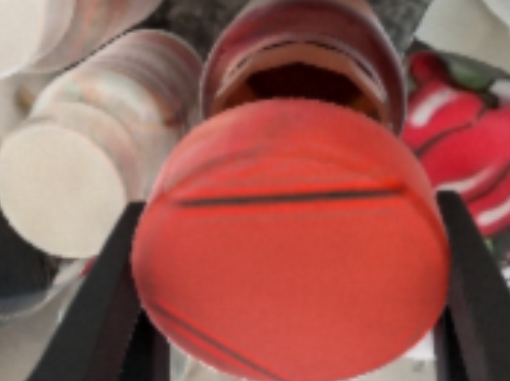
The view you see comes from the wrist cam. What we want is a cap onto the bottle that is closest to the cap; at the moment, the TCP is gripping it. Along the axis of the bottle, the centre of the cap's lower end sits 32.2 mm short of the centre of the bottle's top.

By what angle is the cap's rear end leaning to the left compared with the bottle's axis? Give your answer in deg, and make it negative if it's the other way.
-1
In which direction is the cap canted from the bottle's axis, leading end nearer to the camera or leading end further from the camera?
Nearer
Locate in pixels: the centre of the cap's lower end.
[293, 225]
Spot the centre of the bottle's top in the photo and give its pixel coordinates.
[298, 148]
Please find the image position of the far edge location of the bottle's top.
[290, 231]
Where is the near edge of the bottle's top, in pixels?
[306, 55]
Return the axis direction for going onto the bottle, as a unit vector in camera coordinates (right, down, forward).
[0.02, -0.35, 0.94]
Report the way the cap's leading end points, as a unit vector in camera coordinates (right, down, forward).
[0.02, -0.47, 0.88]
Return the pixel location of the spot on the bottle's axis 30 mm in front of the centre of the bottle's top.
[291, 216]
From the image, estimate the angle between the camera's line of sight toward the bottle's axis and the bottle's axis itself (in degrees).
22
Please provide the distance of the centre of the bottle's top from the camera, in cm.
12.6 cm
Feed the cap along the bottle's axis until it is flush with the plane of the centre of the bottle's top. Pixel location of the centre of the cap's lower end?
[299, 151]
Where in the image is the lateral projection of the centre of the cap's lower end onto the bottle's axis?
[291, 222]
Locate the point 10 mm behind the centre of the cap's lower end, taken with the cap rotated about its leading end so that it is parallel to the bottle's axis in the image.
[290, 258]
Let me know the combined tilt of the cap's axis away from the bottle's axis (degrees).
8
